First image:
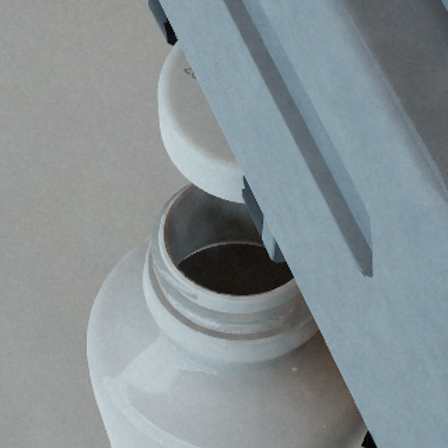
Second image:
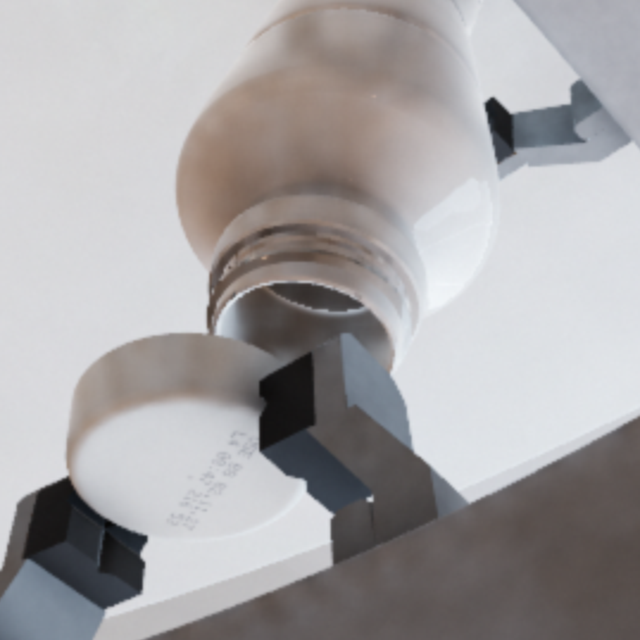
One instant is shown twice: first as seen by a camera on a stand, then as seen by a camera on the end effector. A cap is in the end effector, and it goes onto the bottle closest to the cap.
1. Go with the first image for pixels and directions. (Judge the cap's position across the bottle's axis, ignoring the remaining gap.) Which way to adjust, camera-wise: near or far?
Near.
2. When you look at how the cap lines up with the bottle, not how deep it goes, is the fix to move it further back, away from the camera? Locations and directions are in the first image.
No
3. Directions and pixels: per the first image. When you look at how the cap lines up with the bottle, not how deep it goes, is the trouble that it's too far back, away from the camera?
Yes
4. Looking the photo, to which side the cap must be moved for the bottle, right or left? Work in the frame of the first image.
Left
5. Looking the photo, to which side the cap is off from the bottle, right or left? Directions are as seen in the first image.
Right
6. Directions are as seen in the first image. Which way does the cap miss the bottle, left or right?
right
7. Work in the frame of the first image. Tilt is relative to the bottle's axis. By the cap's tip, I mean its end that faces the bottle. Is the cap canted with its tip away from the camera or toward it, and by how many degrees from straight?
Tip away from the camera, 13°
